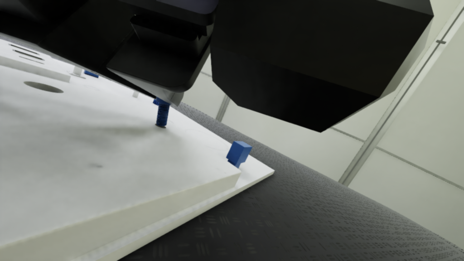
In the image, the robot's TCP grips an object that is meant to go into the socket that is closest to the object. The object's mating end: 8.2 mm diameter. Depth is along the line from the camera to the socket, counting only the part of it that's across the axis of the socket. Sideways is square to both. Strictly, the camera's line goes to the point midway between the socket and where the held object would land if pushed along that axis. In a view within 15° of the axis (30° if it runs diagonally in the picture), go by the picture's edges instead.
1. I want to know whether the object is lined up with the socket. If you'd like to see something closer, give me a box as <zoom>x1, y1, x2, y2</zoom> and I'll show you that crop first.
<zoom>100, 70, 200, 170</zoom>
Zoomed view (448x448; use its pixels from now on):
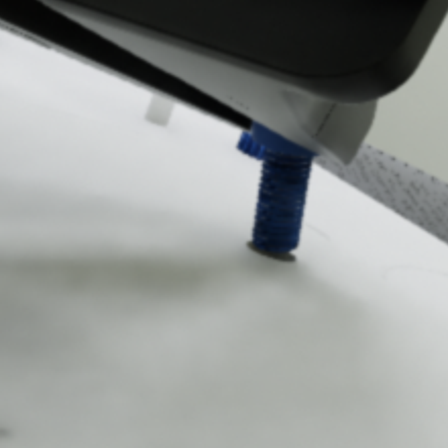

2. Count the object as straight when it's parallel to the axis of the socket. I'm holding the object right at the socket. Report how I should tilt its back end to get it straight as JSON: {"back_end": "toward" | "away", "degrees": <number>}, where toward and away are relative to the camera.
{"back_end": "away", "degrees": 12}

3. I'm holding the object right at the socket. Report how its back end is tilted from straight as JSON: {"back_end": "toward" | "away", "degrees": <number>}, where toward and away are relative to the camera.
{"back_end": "toward", "degrees": 12}

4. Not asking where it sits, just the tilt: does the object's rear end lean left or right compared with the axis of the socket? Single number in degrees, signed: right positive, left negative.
-11

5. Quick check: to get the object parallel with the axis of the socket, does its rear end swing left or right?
right
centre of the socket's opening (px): [272, 250]
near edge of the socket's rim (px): [269, 257]
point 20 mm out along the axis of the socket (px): [311, 153]
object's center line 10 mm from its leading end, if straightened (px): [294, 194]
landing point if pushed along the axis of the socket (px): [272, 250]
